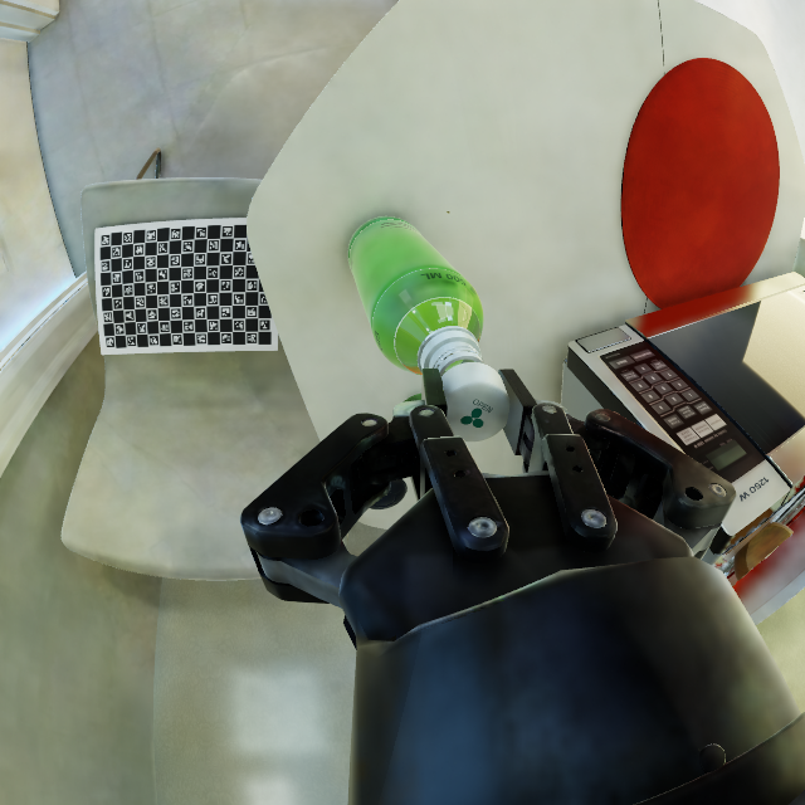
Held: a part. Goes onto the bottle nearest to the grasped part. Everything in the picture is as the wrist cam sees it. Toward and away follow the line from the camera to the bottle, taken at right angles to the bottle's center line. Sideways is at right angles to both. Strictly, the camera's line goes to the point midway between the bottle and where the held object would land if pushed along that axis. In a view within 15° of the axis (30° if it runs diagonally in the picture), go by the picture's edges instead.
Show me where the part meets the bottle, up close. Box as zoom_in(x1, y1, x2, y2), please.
zoom_in(410, 310, 540, 440)
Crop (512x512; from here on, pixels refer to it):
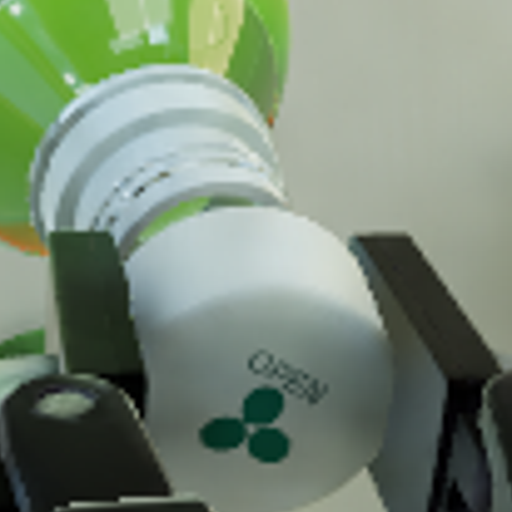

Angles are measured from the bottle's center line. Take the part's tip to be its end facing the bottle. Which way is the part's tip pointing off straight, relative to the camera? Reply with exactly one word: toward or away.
away

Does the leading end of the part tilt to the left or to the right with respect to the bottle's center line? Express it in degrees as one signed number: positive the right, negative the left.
8

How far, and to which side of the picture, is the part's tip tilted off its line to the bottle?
8° to the right

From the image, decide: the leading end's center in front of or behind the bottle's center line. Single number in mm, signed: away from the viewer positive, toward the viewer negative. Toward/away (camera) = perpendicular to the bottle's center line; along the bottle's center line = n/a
-4

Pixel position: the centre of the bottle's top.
[205, 269]

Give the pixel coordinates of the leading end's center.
[235, 321]

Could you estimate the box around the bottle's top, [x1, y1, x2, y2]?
[106, 181, 302, 351]

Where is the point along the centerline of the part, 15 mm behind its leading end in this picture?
[255, 399]

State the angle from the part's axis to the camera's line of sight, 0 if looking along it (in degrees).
33°

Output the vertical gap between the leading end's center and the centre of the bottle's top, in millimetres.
14 mm

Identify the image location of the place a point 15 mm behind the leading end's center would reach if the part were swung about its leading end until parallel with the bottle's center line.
[284, 407]

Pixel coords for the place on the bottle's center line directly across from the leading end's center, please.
[246, 341]

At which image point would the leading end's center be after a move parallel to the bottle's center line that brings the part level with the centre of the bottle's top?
[193, 250]
